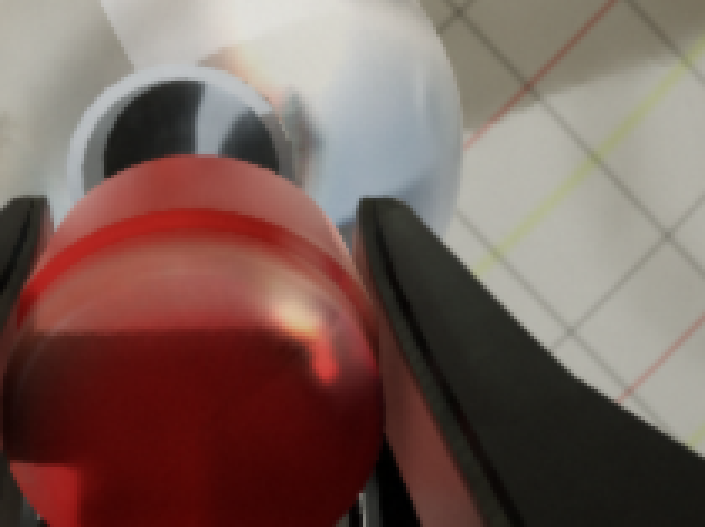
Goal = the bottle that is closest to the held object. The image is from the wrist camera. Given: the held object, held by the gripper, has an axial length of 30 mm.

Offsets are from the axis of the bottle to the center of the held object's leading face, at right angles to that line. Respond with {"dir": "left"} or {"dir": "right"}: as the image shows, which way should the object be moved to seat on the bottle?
{"dir": "left"}
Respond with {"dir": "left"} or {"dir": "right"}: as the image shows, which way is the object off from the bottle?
{"dir": "right"}
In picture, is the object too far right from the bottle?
Yes
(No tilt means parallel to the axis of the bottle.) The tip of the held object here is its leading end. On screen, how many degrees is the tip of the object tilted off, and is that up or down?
7°, up
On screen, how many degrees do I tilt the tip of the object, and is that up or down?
7°, down
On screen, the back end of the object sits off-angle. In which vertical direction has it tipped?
Down
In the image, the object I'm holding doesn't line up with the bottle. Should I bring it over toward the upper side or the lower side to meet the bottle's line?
upper
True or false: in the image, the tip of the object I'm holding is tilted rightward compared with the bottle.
False
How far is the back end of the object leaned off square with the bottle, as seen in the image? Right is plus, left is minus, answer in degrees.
3°
